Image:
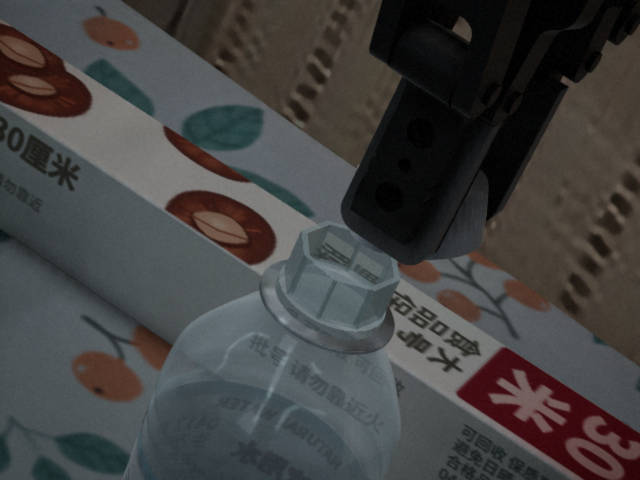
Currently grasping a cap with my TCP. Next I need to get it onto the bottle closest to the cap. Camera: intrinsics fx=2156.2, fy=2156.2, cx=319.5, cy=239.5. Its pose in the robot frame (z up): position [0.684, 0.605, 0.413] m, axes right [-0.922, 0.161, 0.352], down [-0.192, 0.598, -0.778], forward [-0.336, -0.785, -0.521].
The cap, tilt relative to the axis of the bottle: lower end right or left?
Right

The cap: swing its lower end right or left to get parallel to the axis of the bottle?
Left

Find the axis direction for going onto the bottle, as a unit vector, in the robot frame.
[0.00, 0.00, -1.00]

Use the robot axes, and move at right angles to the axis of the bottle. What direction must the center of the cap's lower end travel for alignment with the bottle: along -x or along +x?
+x

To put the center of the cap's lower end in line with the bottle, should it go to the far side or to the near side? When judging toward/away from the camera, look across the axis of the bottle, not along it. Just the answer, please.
Near side

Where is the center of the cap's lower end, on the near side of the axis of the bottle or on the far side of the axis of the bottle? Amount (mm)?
Far side, 4.3 mm

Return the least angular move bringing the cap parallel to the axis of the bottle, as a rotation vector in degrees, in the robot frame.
[-14, -15, 0]

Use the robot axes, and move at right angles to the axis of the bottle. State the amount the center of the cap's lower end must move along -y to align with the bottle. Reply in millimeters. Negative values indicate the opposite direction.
+0.8

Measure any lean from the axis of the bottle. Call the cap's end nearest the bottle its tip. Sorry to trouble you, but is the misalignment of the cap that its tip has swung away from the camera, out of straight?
No

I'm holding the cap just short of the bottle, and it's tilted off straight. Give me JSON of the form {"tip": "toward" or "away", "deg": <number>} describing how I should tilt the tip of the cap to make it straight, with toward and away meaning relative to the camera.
{"tip": "away", "deg": 7}

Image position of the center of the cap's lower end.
(416, 234)

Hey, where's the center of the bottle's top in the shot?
(350, 254)

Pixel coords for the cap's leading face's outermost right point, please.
(483, 242)

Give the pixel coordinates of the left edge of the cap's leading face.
(351, 225)

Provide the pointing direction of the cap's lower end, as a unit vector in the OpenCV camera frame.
[-0.06, 0.92, 0.38]

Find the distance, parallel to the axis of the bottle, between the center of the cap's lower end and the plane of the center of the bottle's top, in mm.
9.5 mm

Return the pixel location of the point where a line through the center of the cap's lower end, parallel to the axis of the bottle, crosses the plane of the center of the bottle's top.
(400, 267)

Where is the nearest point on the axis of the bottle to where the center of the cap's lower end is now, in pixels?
(366, 221)
